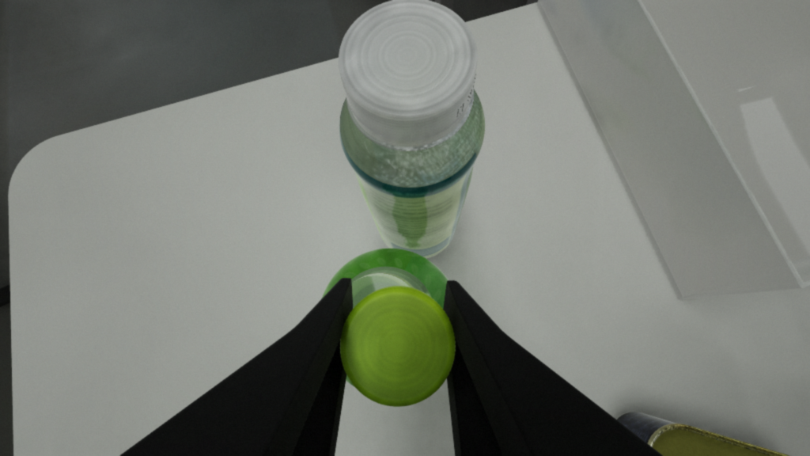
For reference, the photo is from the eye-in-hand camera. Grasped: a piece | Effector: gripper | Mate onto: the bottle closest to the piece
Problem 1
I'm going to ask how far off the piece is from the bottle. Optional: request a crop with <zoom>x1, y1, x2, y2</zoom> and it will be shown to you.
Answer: <zoom>320, 200, 570, 450</zoom>
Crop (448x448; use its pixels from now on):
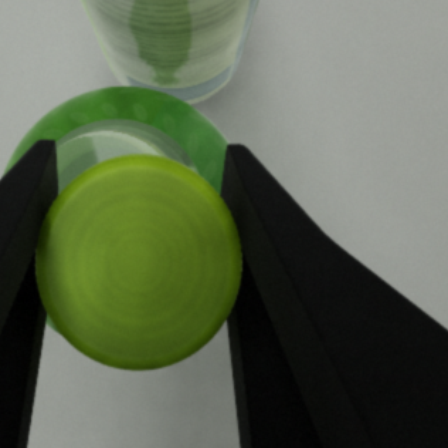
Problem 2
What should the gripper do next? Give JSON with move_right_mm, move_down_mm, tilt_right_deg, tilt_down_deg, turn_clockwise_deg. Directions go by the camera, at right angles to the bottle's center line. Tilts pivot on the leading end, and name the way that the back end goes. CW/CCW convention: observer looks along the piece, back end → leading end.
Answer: {"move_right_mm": -8.5, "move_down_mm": -6.8, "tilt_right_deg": -4, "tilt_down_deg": -5, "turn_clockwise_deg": 0}
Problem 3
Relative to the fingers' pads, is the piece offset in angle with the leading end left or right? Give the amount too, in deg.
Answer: Right, 1°
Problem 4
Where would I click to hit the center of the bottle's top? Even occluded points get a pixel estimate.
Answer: (95, 208)
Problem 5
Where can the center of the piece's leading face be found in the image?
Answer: (139, 251)
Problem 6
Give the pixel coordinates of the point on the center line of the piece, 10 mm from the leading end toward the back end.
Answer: (138, 260)
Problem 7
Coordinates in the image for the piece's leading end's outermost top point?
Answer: (139, 153)
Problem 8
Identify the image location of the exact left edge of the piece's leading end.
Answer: (42, 251)
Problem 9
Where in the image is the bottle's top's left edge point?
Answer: (22, 208)
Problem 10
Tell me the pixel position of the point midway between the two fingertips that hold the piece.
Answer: (140, 169)
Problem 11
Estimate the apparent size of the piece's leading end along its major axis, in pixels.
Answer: 200 px
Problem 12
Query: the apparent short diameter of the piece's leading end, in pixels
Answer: 192 px
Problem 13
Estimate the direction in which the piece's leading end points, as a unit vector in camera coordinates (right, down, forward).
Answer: [-0.01, 0.17, 0.99]
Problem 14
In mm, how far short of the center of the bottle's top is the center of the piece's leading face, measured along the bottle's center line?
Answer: Hard to tell when looking along the axis: roughly 2 to 15 mm. A side view would help.
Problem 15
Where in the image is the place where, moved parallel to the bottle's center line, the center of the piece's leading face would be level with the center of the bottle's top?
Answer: (143, 248)
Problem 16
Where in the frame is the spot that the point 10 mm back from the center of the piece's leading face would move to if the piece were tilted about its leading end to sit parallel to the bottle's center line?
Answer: (134, 254)
